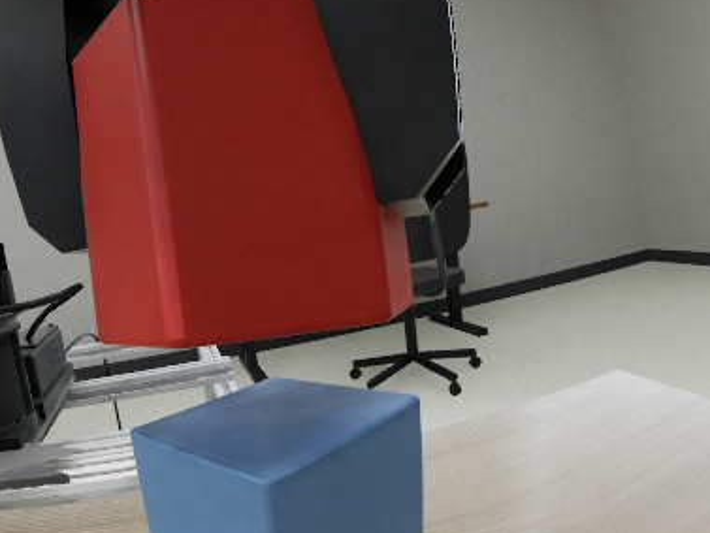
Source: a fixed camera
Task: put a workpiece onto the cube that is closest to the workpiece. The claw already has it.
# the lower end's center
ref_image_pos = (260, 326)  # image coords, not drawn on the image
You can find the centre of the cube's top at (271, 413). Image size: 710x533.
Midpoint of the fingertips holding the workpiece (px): (252, 232)
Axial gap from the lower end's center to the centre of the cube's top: 12 mm
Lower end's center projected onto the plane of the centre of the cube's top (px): (272, 408)
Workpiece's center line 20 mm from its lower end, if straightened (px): (235, 180)

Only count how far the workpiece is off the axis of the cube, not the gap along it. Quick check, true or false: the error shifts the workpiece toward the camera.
False

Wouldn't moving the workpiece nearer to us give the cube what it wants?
Yes

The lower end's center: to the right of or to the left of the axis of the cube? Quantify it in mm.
0 mm

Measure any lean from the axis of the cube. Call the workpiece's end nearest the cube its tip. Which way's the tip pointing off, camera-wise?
Toward the camera.

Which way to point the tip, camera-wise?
Away from the camera.
